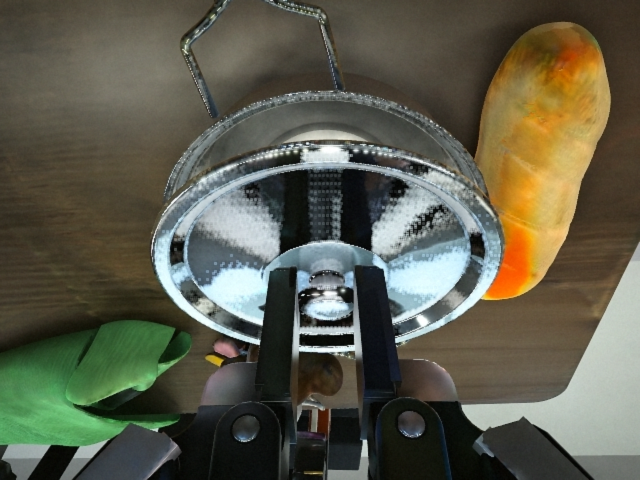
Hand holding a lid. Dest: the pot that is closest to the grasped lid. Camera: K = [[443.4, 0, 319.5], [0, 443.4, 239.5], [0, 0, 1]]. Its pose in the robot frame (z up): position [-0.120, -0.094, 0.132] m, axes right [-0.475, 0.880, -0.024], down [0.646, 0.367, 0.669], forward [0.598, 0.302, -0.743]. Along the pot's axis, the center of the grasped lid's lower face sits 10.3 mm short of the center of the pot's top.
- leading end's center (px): x=326, y=269
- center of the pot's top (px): x=325, y=245
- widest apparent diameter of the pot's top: 331 px
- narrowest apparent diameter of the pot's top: 251 px
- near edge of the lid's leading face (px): x=330, y=157
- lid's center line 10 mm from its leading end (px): x=327, y=299
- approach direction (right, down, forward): [0.02, -0.67, 0.74]
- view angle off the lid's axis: 55°
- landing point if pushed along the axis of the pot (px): x=327, y=246
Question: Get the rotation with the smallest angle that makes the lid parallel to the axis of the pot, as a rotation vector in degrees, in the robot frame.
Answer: [6, -7, 0]
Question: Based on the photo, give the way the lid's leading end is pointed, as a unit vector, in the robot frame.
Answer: [-0.13, -0.10, -0.99]
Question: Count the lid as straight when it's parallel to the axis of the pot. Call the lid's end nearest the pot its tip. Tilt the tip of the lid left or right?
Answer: Right
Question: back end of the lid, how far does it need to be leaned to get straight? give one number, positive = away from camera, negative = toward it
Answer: -9°
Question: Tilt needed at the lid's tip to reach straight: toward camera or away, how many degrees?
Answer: Away, 9°
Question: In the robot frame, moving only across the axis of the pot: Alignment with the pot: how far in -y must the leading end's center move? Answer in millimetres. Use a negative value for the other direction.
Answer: 0.6
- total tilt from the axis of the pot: 9°
